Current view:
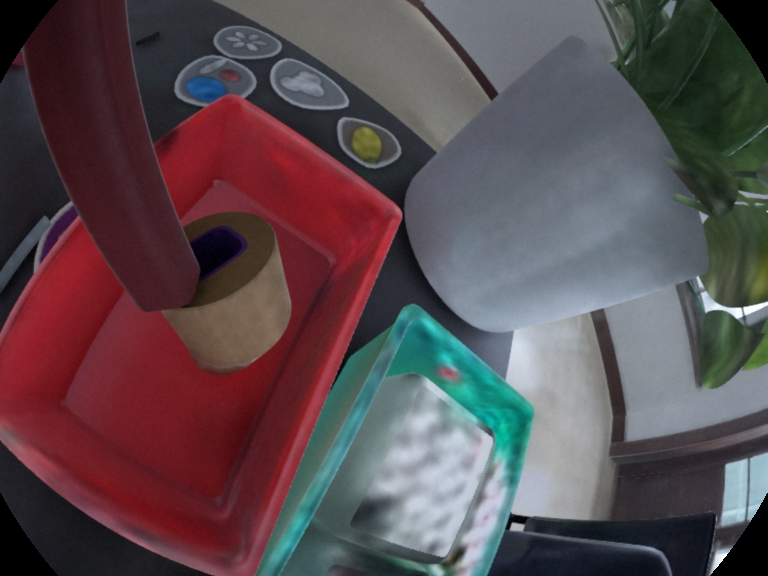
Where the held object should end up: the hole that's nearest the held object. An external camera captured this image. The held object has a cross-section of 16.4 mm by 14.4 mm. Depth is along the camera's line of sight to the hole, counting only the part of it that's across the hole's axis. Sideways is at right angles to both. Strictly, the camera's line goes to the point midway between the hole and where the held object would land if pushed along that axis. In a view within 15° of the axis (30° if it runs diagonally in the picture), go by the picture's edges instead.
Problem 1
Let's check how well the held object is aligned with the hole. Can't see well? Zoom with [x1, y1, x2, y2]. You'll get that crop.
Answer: [0, 100, 370, 470]
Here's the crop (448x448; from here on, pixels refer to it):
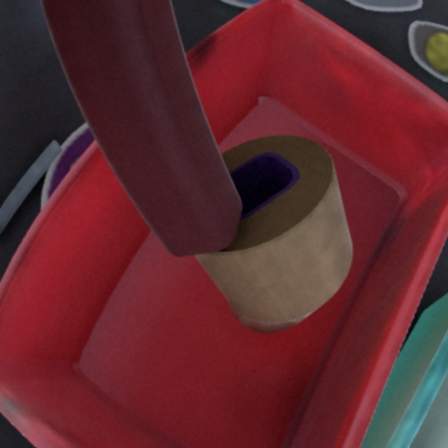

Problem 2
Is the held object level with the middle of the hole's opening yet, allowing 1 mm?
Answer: Yes

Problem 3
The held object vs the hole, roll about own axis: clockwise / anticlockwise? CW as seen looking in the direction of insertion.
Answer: Clockwise

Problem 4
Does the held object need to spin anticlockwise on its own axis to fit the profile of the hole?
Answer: Yes
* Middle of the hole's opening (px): (251, 183)

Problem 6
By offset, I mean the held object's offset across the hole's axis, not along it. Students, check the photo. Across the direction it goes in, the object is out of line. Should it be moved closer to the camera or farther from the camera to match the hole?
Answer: Farther

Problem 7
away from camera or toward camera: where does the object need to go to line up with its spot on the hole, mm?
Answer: away from camera, 5.6 mm
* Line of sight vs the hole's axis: 55.1°
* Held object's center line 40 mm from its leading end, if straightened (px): (121, 33)

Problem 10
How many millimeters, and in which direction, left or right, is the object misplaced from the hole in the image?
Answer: 13.0 mm, left

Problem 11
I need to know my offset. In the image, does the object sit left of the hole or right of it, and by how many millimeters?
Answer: Left of it, 13.0 mm
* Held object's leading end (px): (204, 225)
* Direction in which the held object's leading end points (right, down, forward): [-0.08, 0.65, 0.75]
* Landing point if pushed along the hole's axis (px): (206, 228)
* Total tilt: 1.5°
